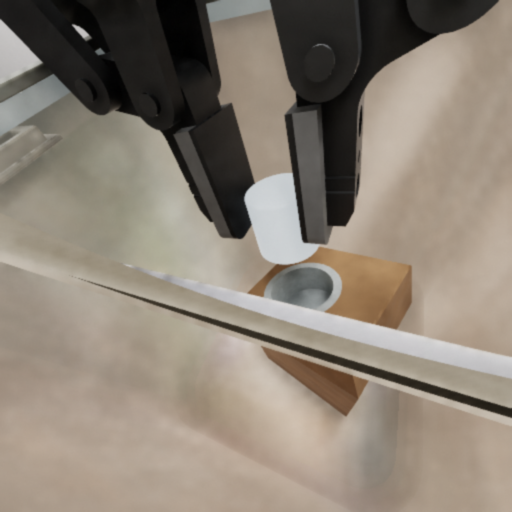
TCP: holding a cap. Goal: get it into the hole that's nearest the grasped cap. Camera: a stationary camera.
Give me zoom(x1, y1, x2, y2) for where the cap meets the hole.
zoom(160, 130, 370, 340)
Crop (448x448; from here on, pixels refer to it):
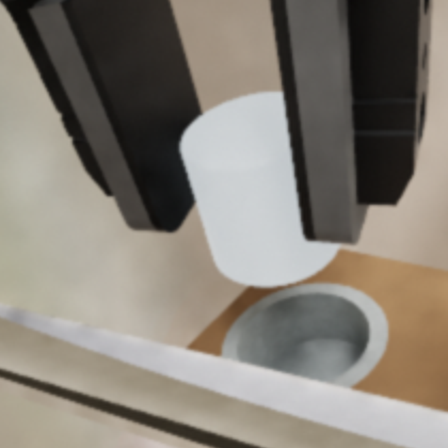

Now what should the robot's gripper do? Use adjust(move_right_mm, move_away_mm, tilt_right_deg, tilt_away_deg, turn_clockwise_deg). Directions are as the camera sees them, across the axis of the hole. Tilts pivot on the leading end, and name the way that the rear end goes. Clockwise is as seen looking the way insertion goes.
adjust(-1.1, -1.9, -5, 7, 0)

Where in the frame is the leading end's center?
(275, 242)

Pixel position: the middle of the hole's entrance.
(300, 337)

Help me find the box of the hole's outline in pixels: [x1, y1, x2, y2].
[236, 293, 369, 390]

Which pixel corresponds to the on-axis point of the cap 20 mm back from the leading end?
(256, 146)

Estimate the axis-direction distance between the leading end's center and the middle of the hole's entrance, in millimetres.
22.3 mm

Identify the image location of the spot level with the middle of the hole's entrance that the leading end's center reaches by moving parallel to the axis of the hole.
(304, 329)

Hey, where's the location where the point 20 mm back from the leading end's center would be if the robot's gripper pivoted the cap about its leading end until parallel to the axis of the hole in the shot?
(243, 144)
